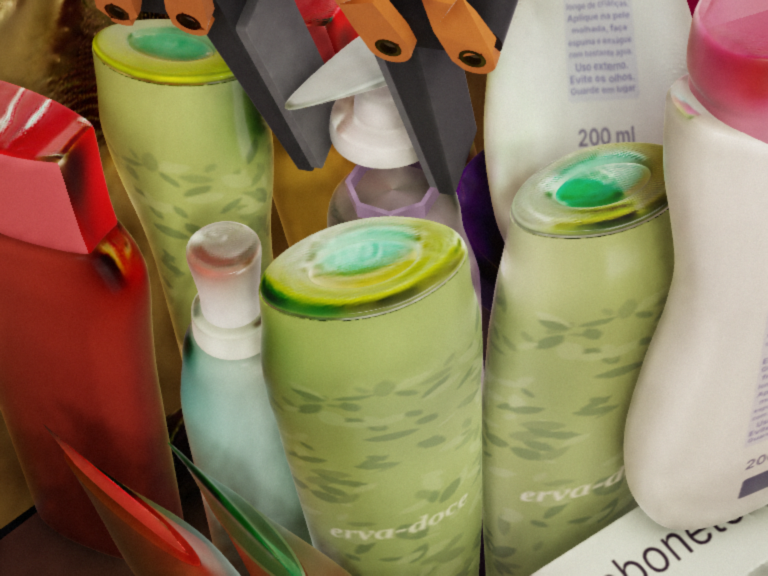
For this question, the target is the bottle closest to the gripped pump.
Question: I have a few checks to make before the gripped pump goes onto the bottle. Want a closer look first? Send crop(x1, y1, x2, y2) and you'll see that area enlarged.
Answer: crop(280, 40, 490, 250)
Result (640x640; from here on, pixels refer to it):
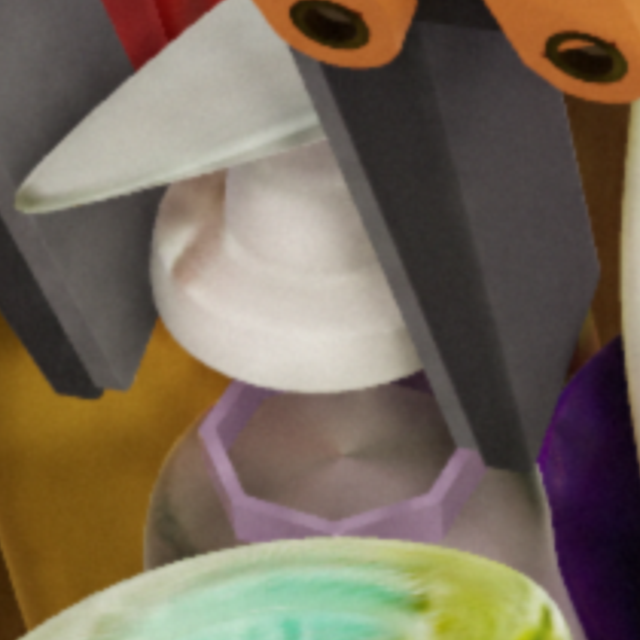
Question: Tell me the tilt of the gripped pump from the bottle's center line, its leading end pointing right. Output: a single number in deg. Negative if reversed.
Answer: -1
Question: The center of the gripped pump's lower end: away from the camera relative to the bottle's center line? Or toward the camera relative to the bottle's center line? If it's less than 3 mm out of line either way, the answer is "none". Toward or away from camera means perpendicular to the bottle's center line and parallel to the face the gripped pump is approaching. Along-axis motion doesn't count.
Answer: none
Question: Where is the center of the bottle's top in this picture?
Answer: [342, 428]
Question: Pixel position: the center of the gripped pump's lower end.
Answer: [327, 280]
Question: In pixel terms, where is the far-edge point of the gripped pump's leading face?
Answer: [314, 167]
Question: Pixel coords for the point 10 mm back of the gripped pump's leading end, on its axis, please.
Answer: [319, 193]
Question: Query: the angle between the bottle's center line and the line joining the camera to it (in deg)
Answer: 45
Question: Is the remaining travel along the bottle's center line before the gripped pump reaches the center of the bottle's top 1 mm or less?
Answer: no
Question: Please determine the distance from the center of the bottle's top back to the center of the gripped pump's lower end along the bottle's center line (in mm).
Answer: 17.0
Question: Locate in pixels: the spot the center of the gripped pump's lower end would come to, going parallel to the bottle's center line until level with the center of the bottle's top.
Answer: [342, 415]
